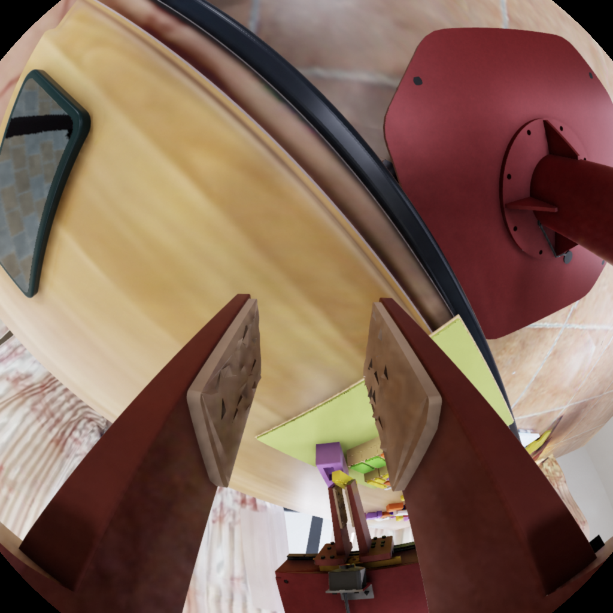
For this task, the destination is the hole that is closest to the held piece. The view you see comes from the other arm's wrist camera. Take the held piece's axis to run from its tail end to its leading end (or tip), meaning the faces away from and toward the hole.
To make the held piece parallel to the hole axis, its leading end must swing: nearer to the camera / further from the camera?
nearer
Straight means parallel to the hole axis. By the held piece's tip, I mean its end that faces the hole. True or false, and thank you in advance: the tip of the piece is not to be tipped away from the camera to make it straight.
True
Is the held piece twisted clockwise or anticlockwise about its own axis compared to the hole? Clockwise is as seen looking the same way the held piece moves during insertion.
anticlockwise
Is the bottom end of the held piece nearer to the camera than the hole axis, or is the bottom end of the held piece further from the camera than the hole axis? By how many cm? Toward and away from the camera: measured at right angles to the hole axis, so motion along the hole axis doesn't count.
Can't tell exactly from this view: probably between 0.50 cm nearer and 0.60 cm further. I'd look again from closer, or from another side.
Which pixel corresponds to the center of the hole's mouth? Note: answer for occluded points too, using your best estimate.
(331, 474)
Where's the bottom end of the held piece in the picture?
(344, 476)
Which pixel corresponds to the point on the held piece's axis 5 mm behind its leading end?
(345, 481)
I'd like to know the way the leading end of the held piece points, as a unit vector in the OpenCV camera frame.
[0.05, -0.49, 0.87]
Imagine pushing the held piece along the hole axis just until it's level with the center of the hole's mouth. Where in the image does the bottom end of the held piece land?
(344, 473)
